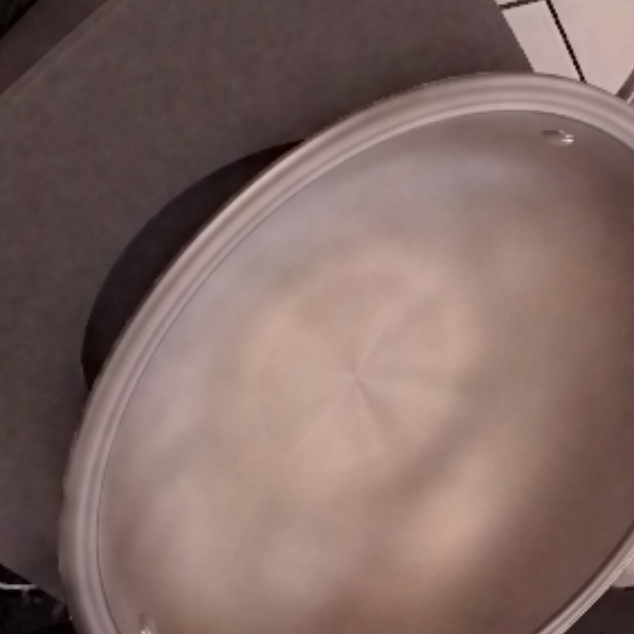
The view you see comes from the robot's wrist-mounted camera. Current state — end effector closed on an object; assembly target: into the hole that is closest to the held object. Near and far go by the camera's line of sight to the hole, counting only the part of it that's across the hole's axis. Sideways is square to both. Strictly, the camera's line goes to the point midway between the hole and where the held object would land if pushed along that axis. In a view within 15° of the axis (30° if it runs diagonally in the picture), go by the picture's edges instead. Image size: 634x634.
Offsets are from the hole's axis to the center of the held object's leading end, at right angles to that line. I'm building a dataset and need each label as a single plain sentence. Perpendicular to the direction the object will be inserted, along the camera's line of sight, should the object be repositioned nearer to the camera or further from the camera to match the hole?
It should be repositioned further from the camera.

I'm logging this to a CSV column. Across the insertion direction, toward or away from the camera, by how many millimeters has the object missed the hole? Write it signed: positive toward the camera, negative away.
1

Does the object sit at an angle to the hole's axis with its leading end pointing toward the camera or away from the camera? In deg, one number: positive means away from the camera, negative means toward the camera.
+1

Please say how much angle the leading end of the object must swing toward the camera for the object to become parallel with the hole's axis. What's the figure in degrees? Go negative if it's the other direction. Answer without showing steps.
+1

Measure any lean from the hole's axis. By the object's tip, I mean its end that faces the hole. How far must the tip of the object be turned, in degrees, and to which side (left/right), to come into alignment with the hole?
11 degrees, right

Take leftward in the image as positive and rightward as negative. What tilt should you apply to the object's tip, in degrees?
-11°
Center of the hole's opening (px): [324, 368]
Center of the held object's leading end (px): [353, 374]
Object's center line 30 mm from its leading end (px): [463, 483]
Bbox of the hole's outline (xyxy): [80, 135, 537, 537]
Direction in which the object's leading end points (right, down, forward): [-0.28, -0.40, 0.87]
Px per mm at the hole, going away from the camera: 4.9
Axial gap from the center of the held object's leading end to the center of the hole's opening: 6 mm
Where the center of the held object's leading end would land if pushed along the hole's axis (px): [342, 352]
